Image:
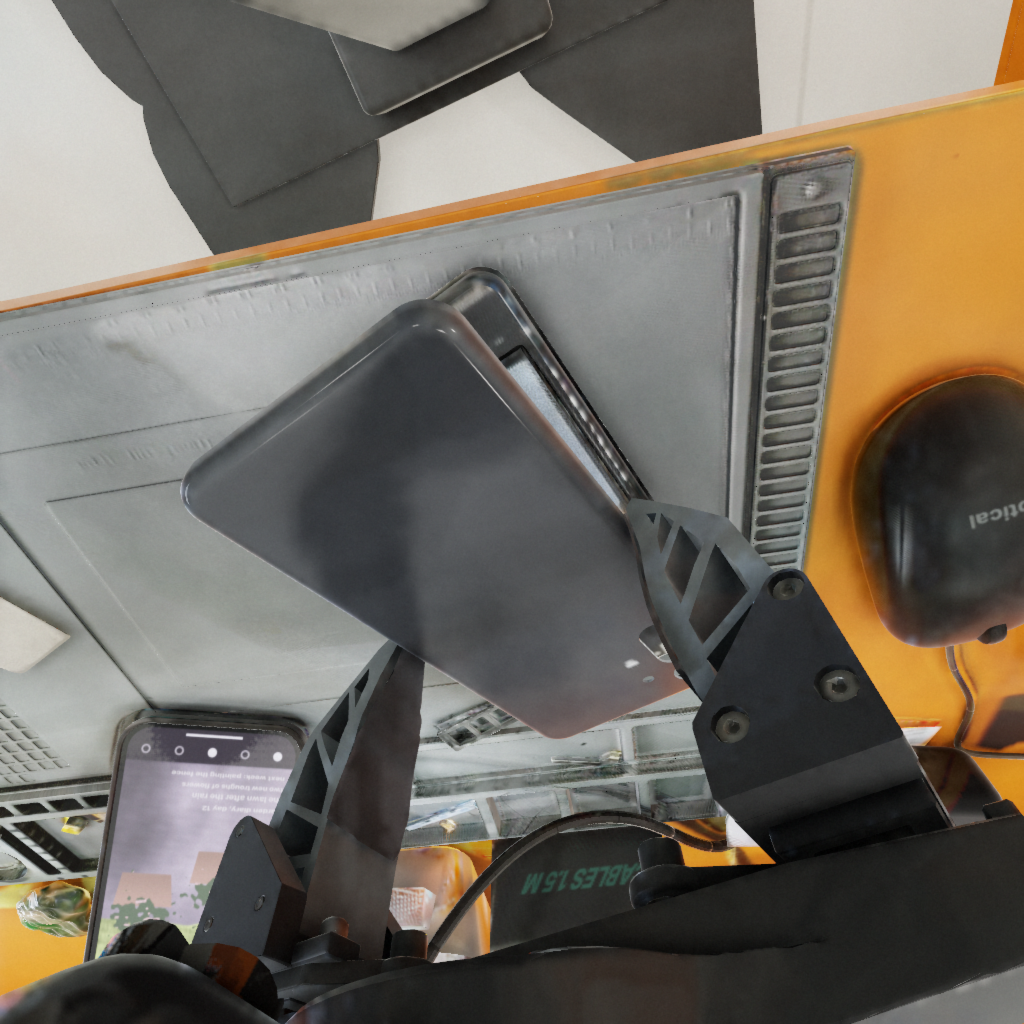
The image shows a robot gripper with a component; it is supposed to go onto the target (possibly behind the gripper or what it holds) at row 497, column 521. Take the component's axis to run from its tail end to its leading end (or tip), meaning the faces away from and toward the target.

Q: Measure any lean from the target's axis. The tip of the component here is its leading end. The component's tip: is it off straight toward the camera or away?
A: Toward, by 9°.

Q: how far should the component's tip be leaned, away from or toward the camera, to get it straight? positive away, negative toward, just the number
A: +9°

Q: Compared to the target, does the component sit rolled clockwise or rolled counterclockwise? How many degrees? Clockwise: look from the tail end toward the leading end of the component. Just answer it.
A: Counterclockwise, 1 degree

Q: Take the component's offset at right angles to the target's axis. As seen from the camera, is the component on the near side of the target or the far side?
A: far

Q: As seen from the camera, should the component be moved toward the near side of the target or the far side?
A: near

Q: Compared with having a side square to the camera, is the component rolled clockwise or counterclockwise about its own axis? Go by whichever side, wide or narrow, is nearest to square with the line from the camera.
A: Counterclockwise

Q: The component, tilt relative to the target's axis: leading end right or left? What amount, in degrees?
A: Left, 5 degrees

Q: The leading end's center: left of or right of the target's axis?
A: Left

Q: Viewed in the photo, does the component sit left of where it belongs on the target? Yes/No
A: Yes

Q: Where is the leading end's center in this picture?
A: [514, 585]

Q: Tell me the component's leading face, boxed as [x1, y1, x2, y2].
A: [166, 276, 737, 730]

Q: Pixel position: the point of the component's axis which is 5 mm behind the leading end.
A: [516, 599]

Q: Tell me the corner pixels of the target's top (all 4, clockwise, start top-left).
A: [375, 451], [524, 353], [652, 538], [518, 605]

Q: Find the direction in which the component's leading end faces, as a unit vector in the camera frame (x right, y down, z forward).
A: [-0.11, -0.69, 0.72]

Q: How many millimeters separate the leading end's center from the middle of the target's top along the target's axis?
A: 34.3 mm

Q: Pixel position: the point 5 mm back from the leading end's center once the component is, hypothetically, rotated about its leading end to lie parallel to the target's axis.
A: [515, 597]

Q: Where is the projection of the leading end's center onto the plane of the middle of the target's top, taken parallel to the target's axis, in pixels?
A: [513, 516]
